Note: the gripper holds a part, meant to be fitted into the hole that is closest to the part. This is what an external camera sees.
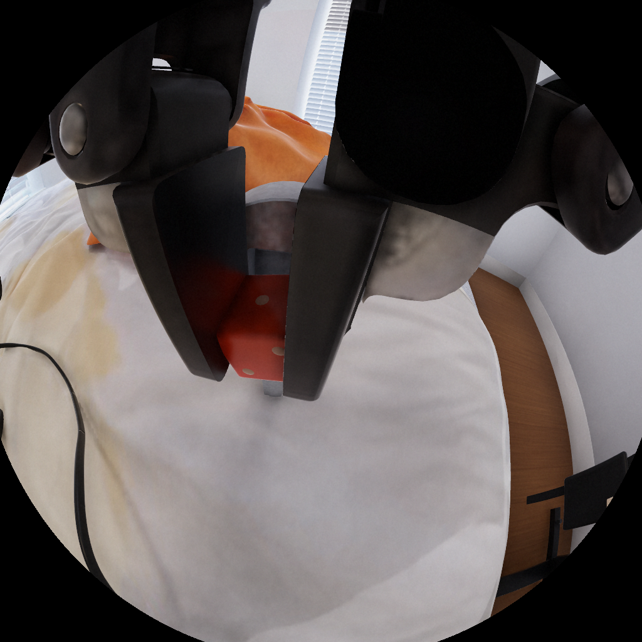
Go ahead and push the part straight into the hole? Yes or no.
No. Tilt the part's back end 6 degrees right, pivoting on its leading end. Roll it 15 degrees clockwise, as seen from its back end. Then guide it straight in.
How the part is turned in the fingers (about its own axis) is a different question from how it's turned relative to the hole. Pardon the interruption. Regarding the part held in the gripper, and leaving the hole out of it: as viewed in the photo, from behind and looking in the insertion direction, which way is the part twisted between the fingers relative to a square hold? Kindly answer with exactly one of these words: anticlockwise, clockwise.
anticlockwise
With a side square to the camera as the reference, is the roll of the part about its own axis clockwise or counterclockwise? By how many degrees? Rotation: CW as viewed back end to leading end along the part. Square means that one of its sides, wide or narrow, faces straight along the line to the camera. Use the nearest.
23 degrees counterclockwise
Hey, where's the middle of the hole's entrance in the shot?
(282, 282)
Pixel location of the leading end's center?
(280, 300)
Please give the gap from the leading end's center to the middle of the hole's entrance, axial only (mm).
6.4
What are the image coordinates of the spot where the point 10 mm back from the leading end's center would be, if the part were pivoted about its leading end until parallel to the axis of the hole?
(274, 336)
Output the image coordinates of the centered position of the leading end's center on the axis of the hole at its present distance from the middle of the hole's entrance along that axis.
(279, 300)
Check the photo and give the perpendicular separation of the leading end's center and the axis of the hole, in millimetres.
0.2
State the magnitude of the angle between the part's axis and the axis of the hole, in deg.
6
